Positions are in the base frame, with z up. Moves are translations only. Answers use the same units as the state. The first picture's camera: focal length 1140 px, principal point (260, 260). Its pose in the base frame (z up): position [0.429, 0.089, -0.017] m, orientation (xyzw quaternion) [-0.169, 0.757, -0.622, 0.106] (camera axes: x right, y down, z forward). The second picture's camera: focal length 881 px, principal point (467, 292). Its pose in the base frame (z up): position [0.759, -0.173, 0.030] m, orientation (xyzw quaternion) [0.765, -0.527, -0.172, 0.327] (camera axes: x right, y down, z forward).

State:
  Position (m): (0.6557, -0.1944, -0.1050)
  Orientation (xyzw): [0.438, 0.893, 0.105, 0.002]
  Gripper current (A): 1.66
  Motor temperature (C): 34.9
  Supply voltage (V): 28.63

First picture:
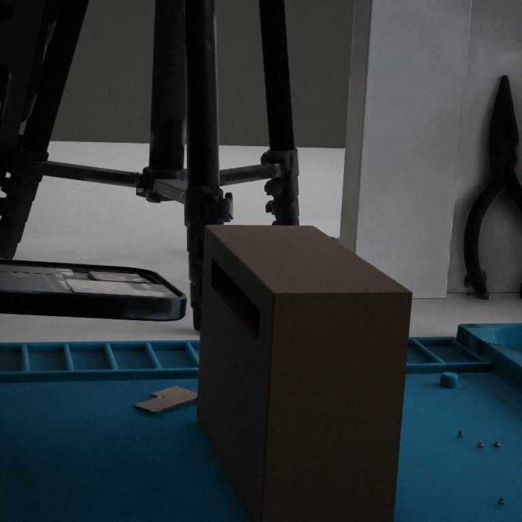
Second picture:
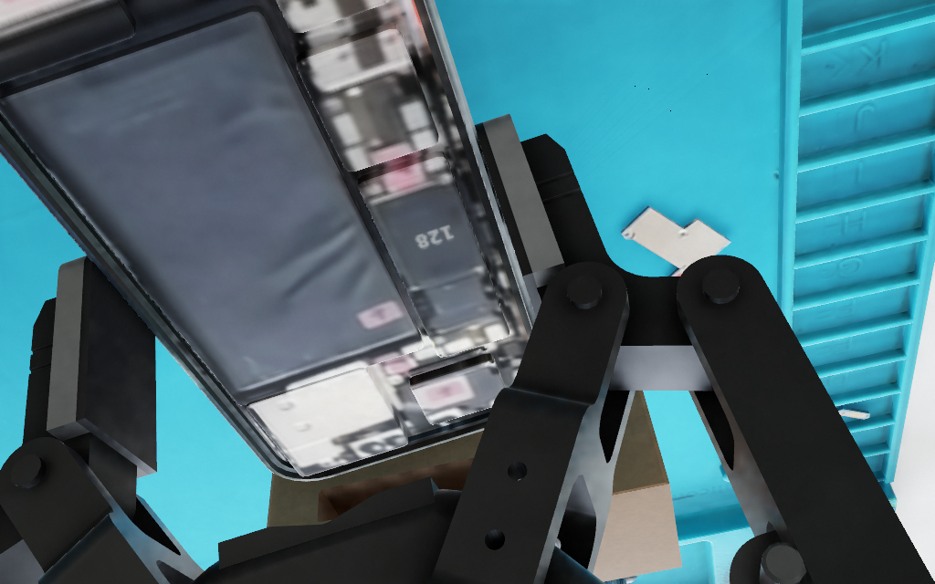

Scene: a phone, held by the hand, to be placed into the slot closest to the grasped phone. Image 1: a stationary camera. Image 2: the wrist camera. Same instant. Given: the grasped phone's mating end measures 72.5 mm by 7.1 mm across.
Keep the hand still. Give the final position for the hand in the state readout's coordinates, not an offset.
(0.6557, -0.1944, -0.1050)

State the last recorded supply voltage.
28.63 V
